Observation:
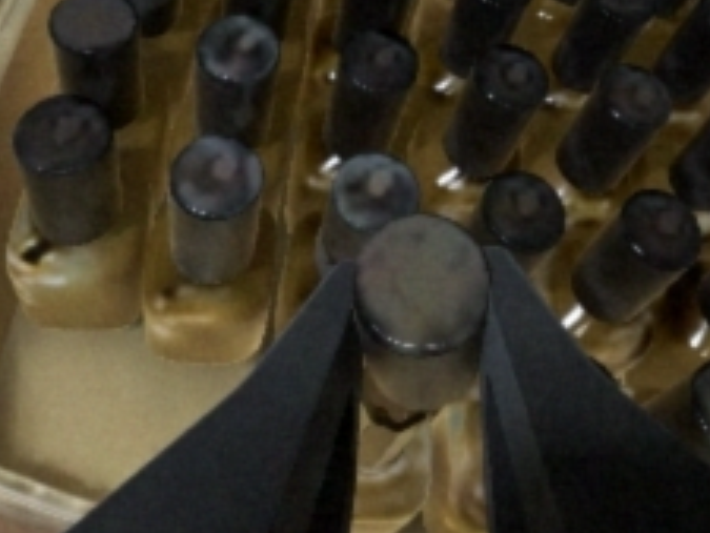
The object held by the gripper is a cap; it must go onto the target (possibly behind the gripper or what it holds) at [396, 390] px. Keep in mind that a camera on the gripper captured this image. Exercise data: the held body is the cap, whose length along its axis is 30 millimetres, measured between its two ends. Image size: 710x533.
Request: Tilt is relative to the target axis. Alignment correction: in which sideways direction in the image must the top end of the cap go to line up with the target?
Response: Right
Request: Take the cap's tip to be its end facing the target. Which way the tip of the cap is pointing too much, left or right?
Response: It points too much to the right.
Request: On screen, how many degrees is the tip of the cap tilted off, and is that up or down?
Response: 4°, up
